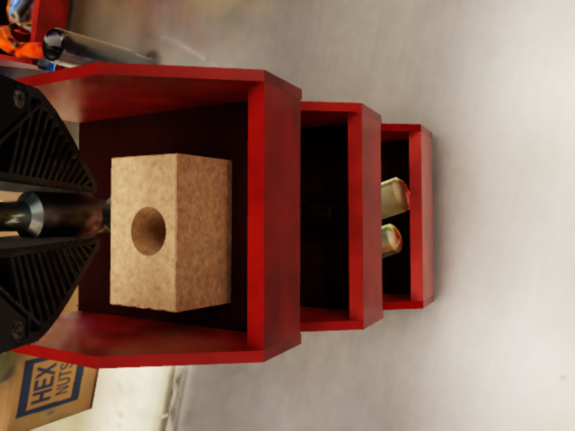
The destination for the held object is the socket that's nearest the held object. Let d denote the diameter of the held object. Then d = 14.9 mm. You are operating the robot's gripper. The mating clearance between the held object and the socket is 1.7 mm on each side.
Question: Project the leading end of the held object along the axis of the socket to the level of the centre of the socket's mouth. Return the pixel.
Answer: (153, 216)
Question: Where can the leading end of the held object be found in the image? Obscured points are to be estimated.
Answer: (87, 215)
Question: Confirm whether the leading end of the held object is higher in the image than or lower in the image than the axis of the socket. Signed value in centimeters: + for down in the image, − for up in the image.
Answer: -0.6
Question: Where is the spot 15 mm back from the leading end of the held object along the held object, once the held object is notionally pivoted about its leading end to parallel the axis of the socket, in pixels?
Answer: (47, 215)
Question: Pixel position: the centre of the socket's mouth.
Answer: (148, 231)
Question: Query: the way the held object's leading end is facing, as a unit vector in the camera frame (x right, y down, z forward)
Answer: [0.54, -0.01, 0.84]
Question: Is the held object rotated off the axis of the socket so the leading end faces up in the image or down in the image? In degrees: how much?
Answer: 1.0° up
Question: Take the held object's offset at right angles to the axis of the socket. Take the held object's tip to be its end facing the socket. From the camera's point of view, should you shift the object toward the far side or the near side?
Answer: The far side
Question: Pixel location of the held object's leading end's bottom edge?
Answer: (87, 238)
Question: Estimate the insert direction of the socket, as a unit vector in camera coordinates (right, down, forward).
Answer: [0.55, 0.01, 0.84]
